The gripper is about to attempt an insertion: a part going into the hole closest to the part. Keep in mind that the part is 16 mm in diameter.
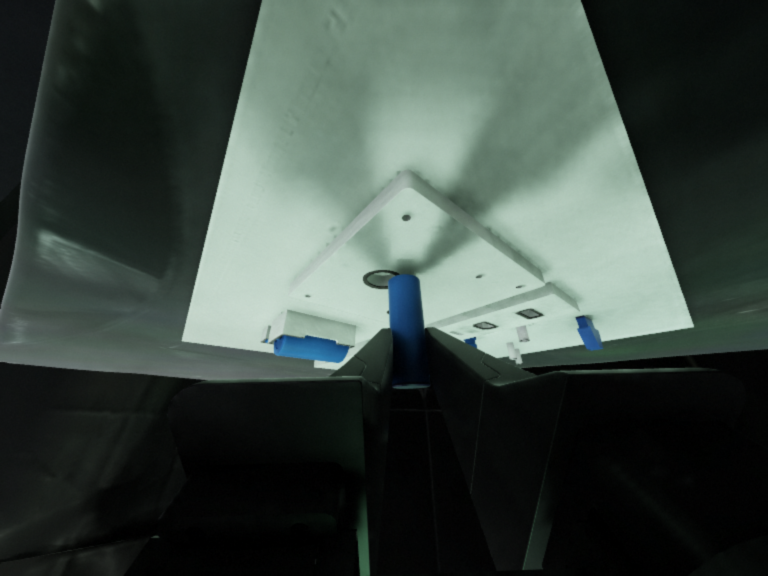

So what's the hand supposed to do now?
Move the part 11.1 mm to the left and 9.6 mm further from the camera. Then push it straight in.
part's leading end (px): [403, 281]
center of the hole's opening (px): [382, 280]
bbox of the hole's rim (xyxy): [367, 272, 398, 287]
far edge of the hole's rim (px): [383, 287]
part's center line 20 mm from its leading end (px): [406, 319]
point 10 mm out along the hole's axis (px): [382, 296]
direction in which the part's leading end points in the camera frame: [-0.02, -0.89, 0.45]
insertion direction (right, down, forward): [0.00, -0.89, 0.45]
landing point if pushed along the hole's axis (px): [403, 271]
